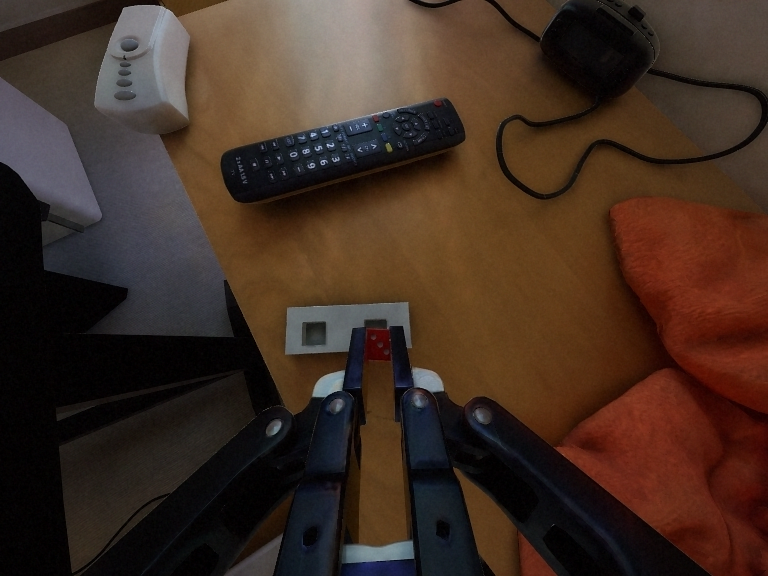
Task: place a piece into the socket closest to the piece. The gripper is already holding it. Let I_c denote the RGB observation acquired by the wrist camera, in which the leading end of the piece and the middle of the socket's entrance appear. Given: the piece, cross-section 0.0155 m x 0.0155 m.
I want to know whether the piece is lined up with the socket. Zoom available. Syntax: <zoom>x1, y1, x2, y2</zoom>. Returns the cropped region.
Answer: <zoom>310, 300, 420, 410</zoom>
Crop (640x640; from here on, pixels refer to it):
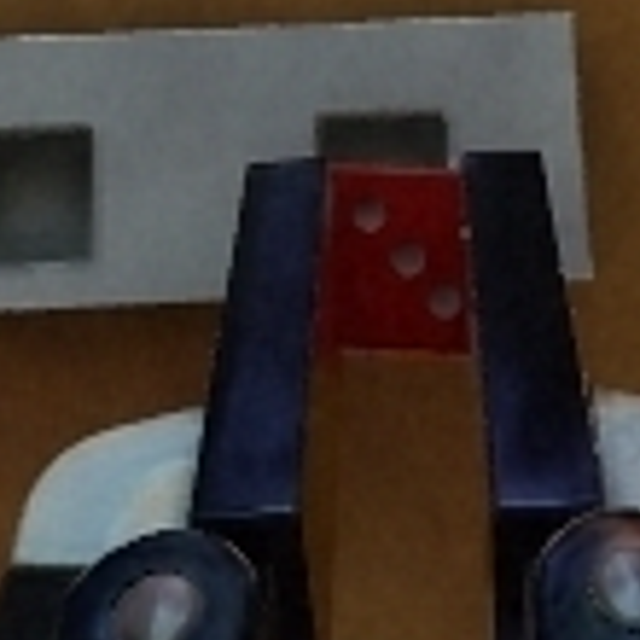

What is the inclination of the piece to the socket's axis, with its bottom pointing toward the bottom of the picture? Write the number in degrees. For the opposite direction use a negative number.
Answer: 9

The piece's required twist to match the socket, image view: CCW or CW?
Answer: CCW

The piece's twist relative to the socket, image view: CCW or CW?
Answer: CW

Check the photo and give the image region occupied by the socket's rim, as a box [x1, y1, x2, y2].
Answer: [312, 105, 455, 251]

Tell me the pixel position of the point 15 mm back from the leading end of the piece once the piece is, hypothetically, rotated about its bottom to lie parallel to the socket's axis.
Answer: [415, 283]

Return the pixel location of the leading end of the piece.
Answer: [413, 275]

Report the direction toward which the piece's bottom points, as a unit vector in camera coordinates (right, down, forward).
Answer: [0.02, 0.36, 0.93]

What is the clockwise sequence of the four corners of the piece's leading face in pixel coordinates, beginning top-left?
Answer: [339, 191], [495, 199], [490, 363], [327, 355]

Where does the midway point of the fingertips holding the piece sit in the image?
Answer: [401, 243]

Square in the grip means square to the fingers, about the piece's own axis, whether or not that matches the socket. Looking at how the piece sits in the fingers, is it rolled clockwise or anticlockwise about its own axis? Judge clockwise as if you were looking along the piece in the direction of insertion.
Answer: clockwise

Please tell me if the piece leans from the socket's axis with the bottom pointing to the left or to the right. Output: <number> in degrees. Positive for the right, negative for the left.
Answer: 3

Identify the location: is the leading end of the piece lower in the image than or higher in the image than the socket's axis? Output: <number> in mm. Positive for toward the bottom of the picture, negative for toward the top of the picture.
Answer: 10.5

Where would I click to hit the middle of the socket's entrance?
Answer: [383, 177]

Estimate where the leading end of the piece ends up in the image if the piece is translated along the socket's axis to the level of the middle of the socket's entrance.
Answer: [408, 263]
